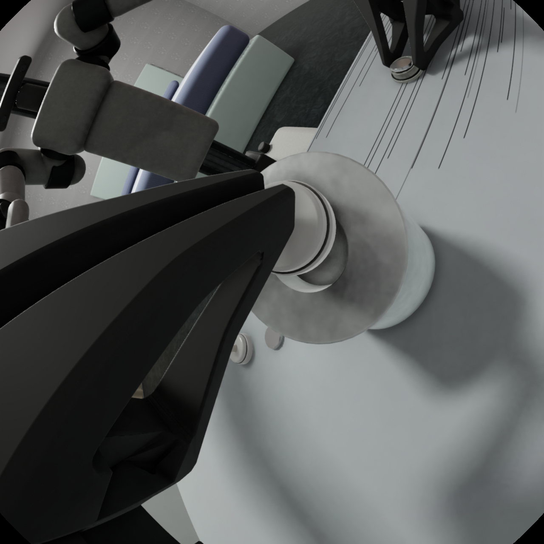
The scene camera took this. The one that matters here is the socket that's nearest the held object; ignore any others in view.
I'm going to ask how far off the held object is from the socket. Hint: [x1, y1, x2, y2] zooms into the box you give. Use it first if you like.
[210, 110, 400, 300]
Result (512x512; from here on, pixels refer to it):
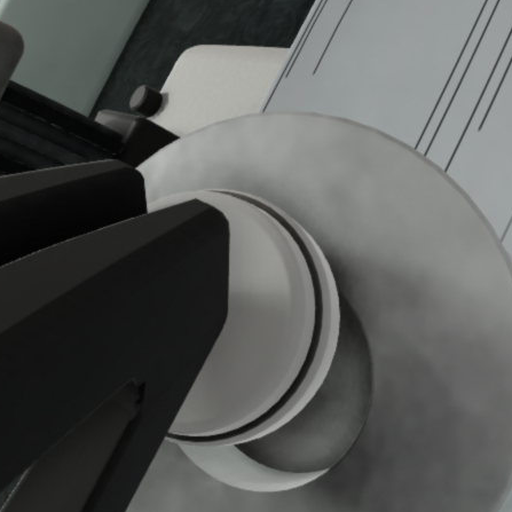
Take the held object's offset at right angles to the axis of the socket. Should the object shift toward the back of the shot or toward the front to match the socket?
Toward the front
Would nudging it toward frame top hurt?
Yes
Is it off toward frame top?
Yes
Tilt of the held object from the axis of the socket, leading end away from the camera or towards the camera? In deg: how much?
away, 3°
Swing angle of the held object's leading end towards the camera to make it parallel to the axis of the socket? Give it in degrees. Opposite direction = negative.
3
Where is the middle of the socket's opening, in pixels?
(256, 374)
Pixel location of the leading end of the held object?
(218, 320)
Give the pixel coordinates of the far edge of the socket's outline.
(154, 375)
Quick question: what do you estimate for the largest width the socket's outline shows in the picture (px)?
236 px
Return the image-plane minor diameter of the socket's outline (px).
216 px
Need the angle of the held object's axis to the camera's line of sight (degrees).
24°
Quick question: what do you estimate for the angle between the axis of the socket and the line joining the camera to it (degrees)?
23°
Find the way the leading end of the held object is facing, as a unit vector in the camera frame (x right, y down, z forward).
[0.46, -0.03, 0.89]
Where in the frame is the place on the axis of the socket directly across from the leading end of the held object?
(233, 377)
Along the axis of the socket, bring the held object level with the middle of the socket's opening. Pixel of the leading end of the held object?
(243, 321)
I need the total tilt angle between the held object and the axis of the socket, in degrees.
6°
